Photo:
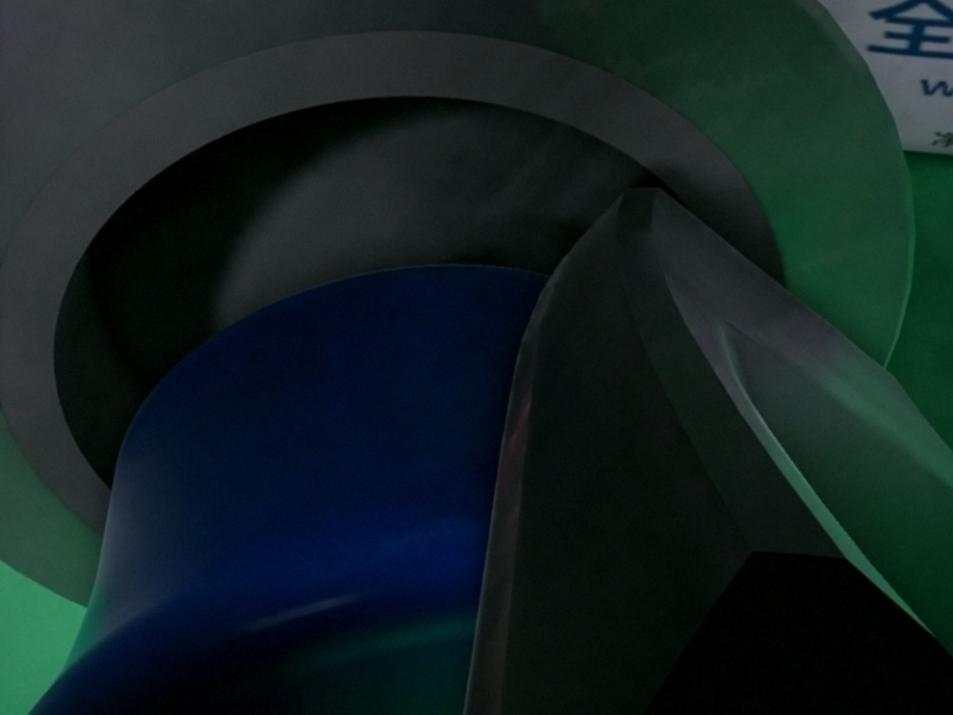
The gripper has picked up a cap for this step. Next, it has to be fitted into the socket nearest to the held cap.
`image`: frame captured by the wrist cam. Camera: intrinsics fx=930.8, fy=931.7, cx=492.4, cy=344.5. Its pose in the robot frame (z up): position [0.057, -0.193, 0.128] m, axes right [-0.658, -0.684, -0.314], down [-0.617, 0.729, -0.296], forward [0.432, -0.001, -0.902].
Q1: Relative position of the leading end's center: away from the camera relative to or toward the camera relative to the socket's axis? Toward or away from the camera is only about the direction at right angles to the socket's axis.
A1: Away
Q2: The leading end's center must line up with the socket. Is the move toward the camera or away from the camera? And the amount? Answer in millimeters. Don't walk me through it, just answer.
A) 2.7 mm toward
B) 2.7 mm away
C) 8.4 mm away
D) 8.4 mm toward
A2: D
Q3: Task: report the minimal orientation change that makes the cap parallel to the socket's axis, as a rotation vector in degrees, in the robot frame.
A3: [0, 2, -2]
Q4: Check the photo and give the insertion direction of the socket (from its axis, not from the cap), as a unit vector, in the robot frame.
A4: [0.81, -0.40, -0.43]
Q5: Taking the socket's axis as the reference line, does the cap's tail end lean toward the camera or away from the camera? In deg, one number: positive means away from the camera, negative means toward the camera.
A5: +1
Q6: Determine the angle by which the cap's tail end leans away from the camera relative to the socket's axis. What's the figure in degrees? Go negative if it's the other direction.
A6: +1
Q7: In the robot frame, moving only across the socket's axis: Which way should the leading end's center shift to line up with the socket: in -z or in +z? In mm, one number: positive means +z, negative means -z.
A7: +7.2
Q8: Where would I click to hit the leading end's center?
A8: (427, 493)
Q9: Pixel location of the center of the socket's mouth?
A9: (410, 400)
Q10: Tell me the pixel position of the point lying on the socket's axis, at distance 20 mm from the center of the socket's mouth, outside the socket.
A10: (431, 671)
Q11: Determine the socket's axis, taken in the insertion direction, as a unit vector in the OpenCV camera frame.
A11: [-0.12, -0.67, 0.74]
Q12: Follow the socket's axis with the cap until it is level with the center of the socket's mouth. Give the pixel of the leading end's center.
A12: (426, 478)
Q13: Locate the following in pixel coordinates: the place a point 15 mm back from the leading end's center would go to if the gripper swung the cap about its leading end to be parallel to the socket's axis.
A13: (444, 684)
